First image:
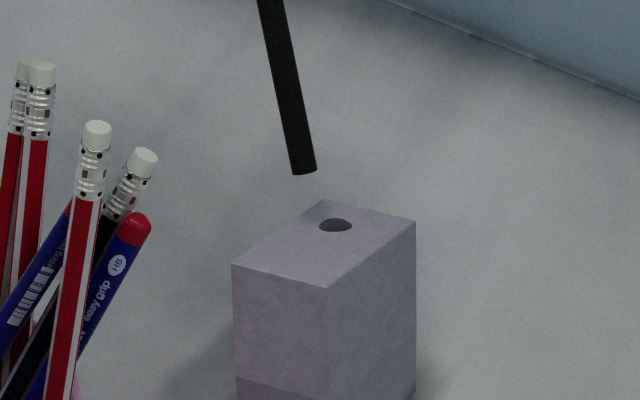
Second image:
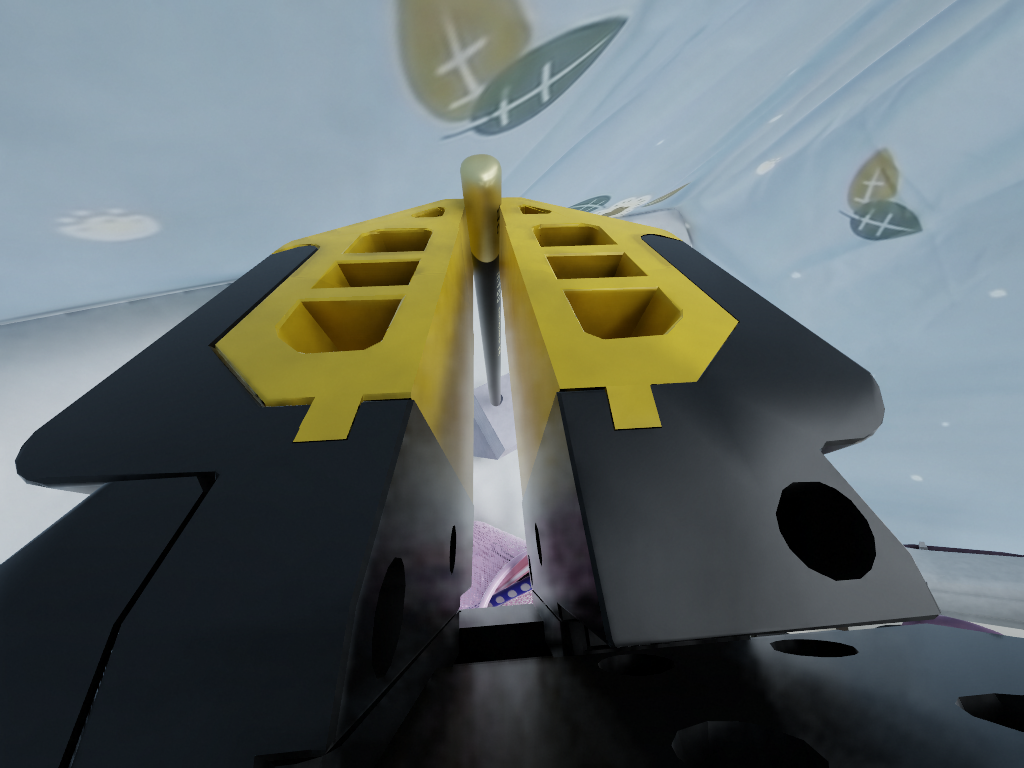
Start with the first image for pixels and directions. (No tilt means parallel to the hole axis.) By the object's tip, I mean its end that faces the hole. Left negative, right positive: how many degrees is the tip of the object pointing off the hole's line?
10°
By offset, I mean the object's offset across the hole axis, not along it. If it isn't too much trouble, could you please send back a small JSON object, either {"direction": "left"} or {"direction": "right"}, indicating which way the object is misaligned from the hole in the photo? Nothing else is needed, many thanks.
{"direction": "left"}
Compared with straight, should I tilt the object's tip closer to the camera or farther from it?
Farther from the camera.
